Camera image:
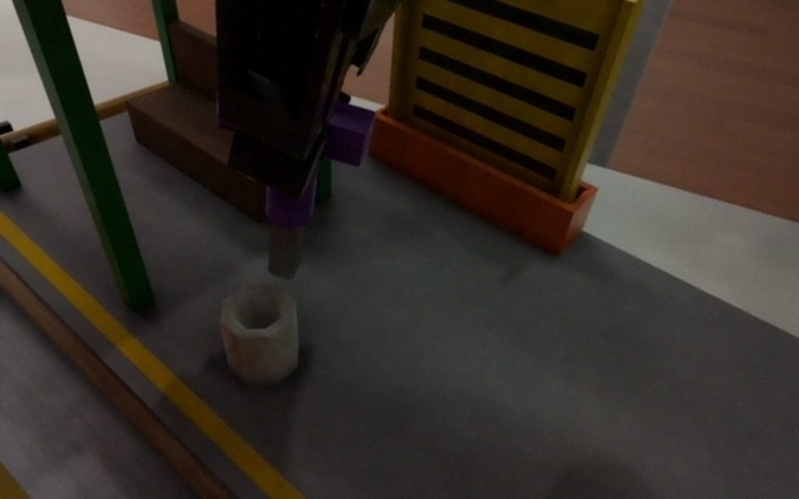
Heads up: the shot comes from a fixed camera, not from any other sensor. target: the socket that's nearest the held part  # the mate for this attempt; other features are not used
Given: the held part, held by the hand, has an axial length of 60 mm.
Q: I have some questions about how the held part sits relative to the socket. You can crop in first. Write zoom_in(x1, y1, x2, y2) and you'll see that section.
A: zoom_in(170, 180, 360, 370)
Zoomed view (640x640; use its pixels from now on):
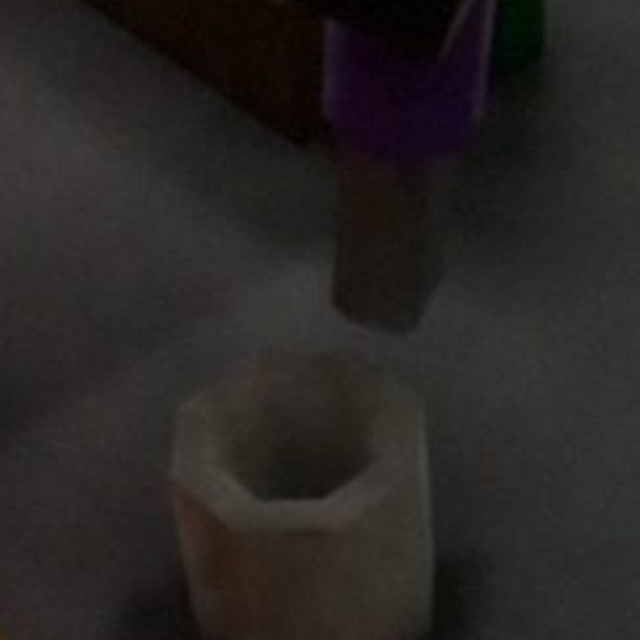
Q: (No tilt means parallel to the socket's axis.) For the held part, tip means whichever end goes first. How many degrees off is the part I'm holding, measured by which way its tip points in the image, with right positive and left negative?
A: -6.1°
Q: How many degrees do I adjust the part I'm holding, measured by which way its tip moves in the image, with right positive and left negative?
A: 6.1°
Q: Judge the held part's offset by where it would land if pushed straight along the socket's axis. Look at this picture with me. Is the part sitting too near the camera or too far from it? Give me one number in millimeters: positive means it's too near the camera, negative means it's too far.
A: -6.9 mm
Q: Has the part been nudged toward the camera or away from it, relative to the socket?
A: Away from it
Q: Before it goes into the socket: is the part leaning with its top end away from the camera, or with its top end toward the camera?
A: toward
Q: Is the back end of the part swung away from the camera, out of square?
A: No
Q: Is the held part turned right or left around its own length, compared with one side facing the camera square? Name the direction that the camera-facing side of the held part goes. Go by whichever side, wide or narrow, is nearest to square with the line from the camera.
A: left
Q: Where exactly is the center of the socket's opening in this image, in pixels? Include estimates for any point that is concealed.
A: [298, 435]
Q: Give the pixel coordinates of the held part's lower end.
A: [386, 309]
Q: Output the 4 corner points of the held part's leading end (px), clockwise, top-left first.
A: [363, 274], [433, 294], [409, 345], [337, 324]
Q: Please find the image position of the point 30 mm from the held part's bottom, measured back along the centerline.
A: [407, 60]
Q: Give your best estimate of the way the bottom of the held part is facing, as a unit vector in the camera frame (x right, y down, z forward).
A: [-0.20, 0.70, 0.68]
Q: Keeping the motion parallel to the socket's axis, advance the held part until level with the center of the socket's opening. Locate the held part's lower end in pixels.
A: [391, 369]
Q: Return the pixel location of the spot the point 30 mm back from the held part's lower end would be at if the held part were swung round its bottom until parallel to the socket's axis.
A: [364, 47]
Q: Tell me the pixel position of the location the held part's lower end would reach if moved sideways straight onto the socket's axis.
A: [289, 375]
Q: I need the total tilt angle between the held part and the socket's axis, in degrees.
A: 7.1°
